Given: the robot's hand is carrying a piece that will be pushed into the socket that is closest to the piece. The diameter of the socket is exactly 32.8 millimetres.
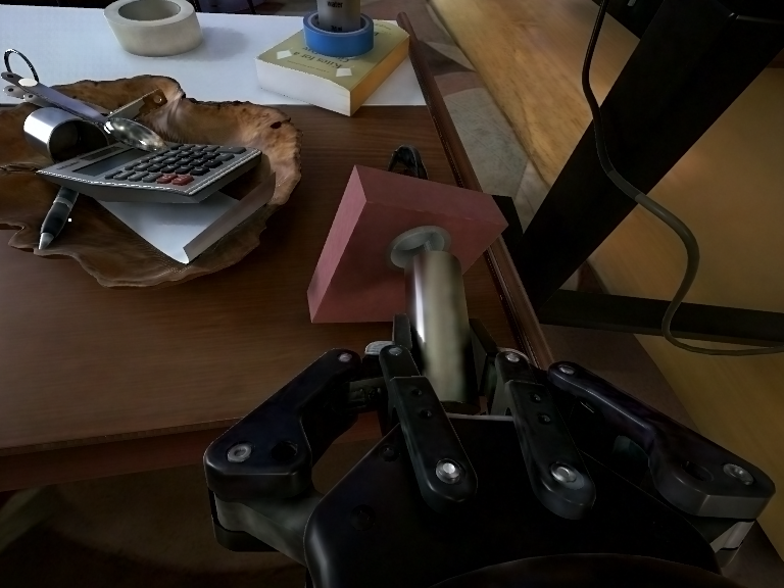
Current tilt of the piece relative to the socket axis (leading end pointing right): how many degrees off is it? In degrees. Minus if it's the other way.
13.7
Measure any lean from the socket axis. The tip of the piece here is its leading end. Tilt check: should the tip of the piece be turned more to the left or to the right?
left
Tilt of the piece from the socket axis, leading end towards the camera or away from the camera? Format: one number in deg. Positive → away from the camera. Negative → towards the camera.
6.7
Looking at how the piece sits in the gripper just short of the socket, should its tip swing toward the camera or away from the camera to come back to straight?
Its tip should swing 6.7° toward the camera.
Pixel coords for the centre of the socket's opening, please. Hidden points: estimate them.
(417, 250)
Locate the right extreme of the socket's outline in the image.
(444, 240)
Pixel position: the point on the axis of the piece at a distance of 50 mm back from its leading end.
(438, 352)
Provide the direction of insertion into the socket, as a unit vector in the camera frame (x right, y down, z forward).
[-0.25, -0.83, 0.50]
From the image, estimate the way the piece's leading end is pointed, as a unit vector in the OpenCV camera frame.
[0.01, -0.84, 0.55]
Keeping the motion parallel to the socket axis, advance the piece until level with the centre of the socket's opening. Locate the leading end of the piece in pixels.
(424, 248)
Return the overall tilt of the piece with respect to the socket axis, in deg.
15.2°
